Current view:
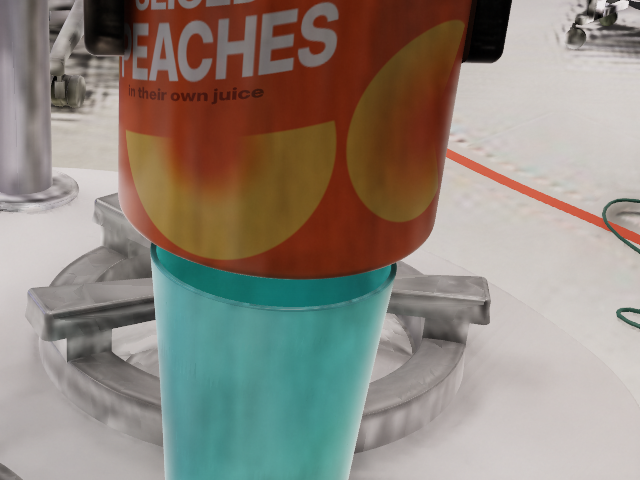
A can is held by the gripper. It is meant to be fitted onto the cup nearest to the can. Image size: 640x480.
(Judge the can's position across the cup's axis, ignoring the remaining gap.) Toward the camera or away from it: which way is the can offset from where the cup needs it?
Away

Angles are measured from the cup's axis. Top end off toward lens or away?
toward

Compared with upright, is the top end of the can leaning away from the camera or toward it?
toward

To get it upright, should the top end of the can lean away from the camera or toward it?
away
